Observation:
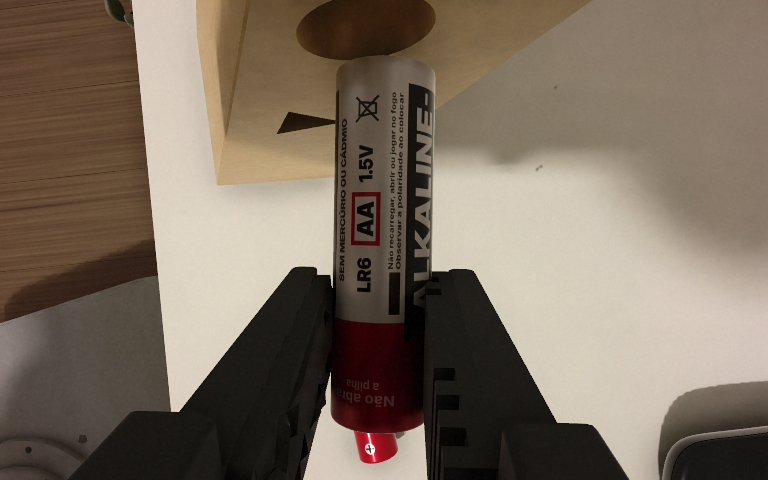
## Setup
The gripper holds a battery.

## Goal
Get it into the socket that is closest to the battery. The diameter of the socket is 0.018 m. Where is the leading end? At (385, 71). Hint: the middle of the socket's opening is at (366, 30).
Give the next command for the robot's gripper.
Swing the battery's rear end 9 degrees to the right, pivoting on its leading end. Move the battery 2 mm to the left and 6 mm toward the viewer. Then guide it straight in.
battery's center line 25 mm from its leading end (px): (382, 247)
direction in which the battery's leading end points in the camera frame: [0.02, -1.00, -0.01]
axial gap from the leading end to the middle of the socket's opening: 3 mm
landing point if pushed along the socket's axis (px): (382, 48)
